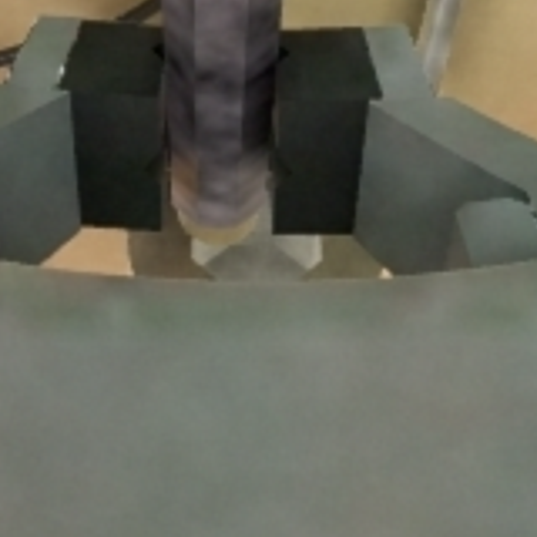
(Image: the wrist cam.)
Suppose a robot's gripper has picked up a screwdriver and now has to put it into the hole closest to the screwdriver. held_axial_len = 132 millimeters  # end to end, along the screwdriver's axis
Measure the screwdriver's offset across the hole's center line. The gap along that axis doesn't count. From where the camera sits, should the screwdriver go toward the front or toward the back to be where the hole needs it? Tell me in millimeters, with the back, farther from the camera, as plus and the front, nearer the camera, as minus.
-2.6 mm
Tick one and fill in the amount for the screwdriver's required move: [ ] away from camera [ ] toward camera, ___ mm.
Toward camera, 2.6 mm
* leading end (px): (218, 216)
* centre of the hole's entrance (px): (256, 238)
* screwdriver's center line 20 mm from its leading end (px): (219, 132)
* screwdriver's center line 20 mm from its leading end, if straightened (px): (218, 128)
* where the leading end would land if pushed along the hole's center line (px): (218, 221)
